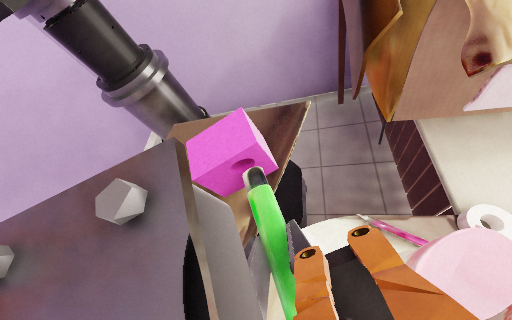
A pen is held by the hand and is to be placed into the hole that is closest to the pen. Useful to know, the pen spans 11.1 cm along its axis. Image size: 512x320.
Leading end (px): [251, 171]
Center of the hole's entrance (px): [242, 166]
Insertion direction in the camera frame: [-0.32, -0.75, 0.58]
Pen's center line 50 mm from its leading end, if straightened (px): [272, 224]
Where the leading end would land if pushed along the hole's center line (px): [249, 164]

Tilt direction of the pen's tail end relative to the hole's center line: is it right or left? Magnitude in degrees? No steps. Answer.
Left, 1°
